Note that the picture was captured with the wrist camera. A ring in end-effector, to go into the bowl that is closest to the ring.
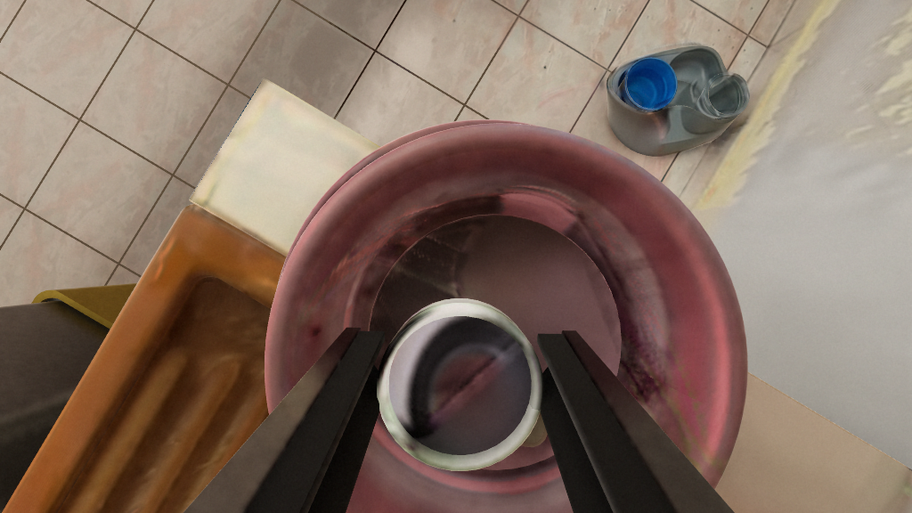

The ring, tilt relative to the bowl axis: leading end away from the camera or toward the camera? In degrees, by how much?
toward, 0.9°
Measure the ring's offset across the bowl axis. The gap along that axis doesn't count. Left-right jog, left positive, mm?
-16.6 mm
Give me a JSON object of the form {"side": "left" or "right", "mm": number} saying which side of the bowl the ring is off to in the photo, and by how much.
{"side": "left", "mm": 16.6}
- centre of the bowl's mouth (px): (509, 361)
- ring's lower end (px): (459, 370)
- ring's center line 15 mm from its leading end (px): (460, 387)
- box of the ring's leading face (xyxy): [387, 298, 532, 441]
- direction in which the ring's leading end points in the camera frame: [0.00, -0.02, 1.00]
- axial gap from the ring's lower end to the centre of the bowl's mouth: 1.7 mm
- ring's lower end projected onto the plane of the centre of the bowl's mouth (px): (459, 368)
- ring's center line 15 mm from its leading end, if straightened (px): (461, 386)
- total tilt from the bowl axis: 1.7°
